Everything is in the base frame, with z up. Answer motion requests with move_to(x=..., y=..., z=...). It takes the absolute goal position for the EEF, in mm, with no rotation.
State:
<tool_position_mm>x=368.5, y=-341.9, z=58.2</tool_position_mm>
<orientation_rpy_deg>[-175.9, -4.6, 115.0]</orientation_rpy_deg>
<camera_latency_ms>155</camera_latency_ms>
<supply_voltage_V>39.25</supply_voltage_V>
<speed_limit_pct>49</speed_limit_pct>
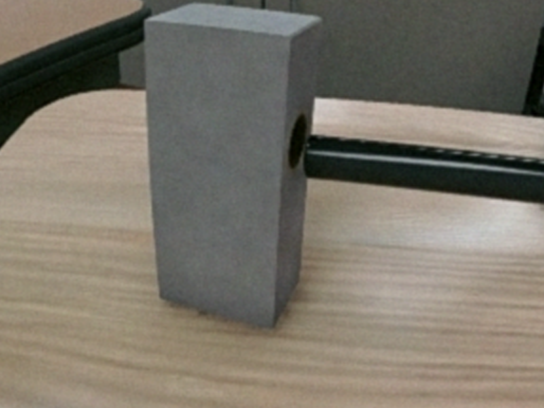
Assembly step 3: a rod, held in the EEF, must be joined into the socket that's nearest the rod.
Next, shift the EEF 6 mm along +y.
move_to(x=368.5, y=-335.9, z=58.2)
